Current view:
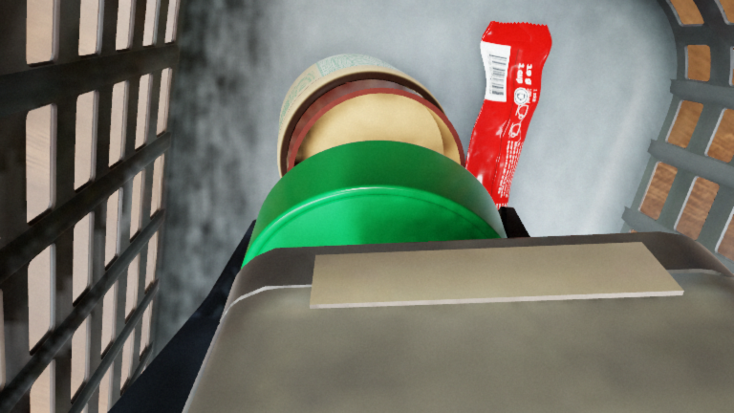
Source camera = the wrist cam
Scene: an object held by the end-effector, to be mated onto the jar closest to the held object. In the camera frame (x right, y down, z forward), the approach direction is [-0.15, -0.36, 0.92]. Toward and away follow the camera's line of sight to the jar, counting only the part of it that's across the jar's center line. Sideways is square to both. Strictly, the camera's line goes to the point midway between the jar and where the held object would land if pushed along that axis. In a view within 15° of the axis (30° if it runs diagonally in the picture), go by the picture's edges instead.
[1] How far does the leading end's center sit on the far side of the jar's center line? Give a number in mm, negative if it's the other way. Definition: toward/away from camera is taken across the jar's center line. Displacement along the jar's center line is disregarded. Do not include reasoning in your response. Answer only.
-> +5.6
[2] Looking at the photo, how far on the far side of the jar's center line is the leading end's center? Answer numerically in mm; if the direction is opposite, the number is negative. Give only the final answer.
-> +5.6
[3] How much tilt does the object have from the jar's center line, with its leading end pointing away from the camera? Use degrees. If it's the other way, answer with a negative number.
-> -6
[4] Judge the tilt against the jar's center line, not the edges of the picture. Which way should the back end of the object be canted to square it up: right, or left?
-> It should be canted right.
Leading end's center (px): [378, 253]
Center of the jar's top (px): [378, 179]
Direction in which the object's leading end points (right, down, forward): [0.02, -0.53, 0.85]
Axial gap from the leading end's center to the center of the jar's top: 35.8 mm
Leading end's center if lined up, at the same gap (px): [401, 222]
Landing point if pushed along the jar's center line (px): [360, 204]
